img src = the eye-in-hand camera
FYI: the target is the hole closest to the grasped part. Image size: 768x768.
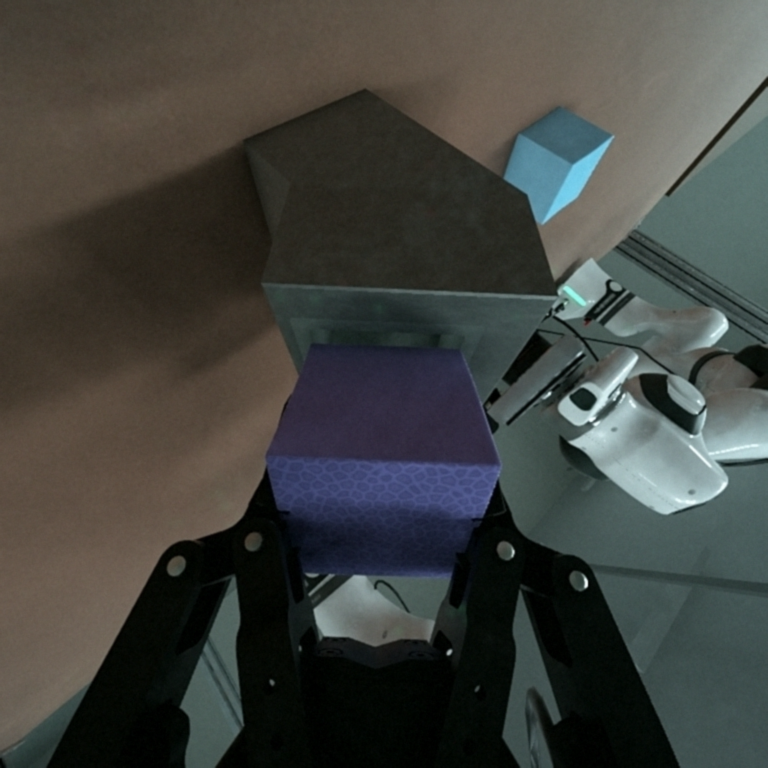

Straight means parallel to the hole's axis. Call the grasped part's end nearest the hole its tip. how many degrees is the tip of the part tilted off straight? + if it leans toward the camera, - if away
-26°
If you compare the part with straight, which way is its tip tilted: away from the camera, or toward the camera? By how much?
Away from the camera, 26 degrees
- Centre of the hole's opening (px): [384, 373]
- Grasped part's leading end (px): [383, 404]
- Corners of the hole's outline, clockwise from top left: [307, 328], [466, 335], [437, 403], [327, 399]
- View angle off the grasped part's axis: 39°
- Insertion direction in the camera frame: [0.03, -0.88, 0.48]
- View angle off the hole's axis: 59°
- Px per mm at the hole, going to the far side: 1.1
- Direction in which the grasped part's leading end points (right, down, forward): [0.01, -0.57, 0.82]
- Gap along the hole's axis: 16.9 mm
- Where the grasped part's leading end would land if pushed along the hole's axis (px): [384, 372]
